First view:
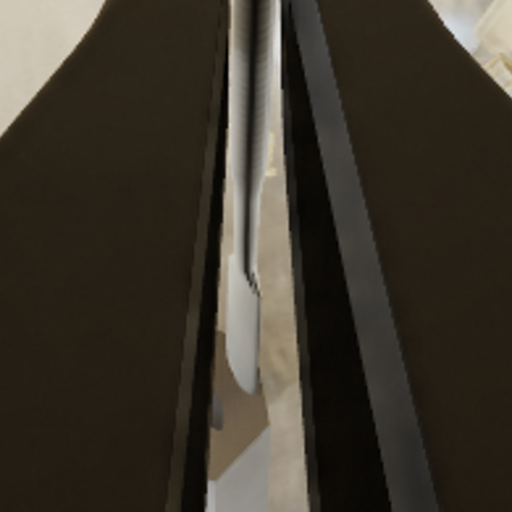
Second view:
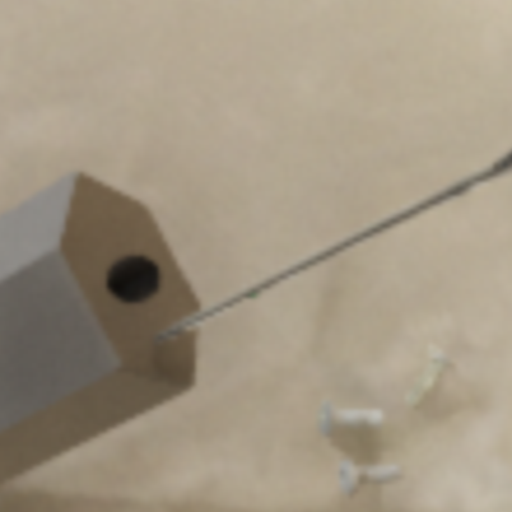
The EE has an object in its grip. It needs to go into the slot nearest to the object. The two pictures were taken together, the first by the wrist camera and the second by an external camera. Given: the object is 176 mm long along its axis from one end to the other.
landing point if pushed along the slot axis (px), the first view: (240, 385)

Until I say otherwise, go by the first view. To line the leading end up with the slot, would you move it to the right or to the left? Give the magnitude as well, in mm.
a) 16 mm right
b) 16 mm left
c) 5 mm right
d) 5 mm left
d

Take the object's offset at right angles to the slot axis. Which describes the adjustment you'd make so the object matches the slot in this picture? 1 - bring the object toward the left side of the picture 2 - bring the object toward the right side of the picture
1

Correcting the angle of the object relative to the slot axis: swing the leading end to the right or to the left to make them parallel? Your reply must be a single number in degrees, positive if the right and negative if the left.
1

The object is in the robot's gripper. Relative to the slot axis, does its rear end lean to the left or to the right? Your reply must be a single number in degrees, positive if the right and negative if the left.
1
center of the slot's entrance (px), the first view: (202, 396)
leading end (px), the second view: (158, 338)
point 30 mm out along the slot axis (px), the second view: (481, 95)
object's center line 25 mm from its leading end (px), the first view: (243, 291)
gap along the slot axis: 1 mm
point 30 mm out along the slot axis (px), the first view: (199, 283)
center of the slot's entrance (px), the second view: (134, 278)
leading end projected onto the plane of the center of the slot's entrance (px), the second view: (153, 341)
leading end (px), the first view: (240, 383)

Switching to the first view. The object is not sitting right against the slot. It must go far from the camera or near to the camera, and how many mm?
Near to the camera, by 1 mm.

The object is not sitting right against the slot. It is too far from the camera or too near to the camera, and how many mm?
Too far from the camera, by 1 mm.
